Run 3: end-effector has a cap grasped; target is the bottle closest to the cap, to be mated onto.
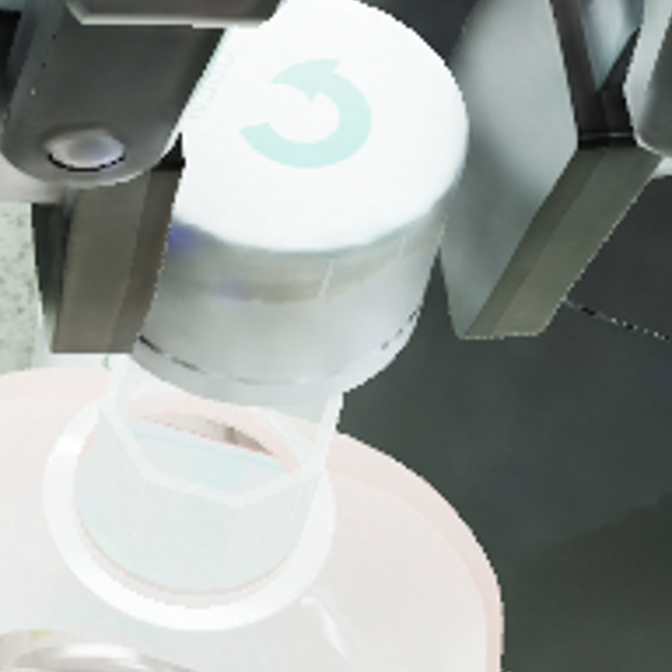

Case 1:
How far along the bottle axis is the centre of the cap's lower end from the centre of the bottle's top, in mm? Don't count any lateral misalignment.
25.5 mm
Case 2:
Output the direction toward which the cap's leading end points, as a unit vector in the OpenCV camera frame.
[0.04, 0.58, 0.82]
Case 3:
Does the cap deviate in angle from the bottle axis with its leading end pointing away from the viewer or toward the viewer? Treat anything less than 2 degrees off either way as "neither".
neither
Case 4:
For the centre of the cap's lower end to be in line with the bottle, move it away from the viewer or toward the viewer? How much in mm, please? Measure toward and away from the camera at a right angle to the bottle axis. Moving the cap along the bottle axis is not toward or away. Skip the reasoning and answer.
1.6 mm away
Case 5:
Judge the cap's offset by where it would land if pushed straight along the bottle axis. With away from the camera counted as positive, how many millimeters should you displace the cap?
1.6 mm
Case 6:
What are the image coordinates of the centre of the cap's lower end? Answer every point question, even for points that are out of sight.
(250, 269)
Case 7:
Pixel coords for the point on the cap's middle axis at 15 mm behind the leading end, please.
(271, 168)
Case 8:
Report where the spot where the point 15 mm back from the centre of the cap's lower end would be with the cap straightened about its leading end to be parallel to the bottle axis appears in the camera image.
(275, 167)
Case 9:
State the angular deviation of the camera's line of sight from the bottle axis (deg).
33
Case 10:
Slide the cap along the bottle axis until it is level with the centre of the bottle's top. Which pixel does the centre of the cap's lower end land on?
(216, 413)
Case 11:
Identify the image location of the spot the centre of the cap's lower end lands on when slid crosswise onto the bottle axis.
(257, 256)
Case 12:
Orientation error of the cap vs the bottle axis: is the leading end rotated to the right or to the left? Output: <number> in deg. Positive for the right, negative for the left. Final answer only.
1
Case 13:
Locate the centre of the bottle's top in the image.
(222, 401)
